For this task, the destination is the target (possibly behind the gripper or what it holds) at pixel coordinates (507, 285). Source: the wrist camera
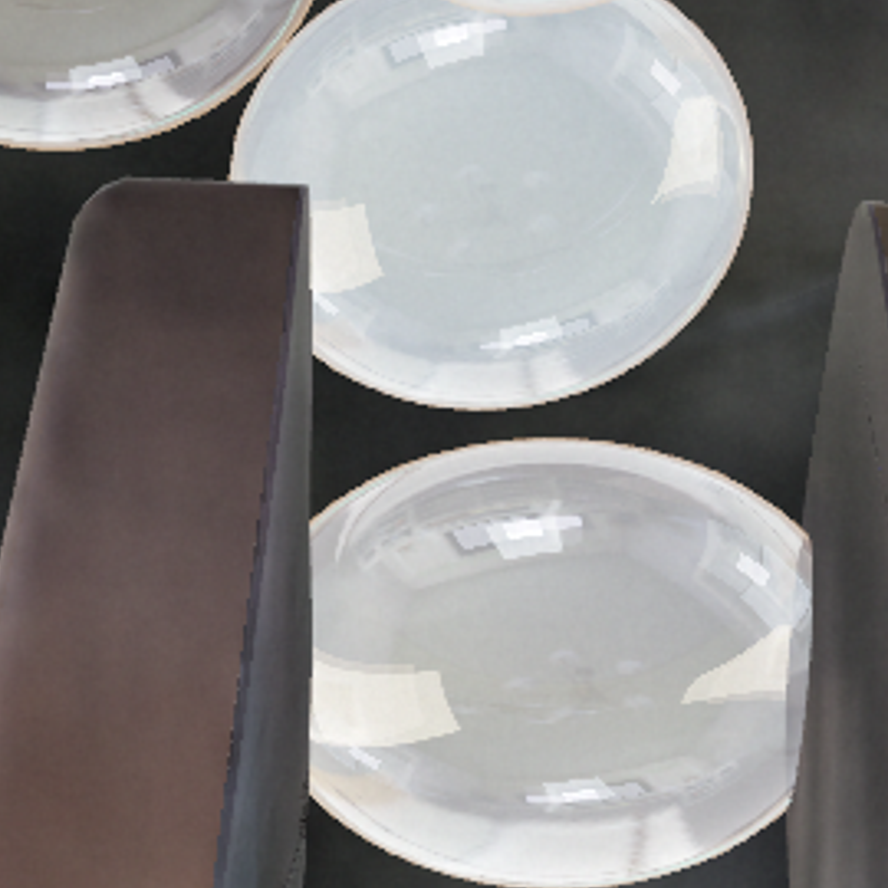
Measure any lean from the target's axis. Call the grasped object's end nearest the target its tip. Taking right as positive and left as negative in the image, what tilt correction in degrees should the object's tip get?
-8°
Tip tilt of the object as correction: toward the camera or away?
As correction, the tip should be tilted 7° away from the camera.
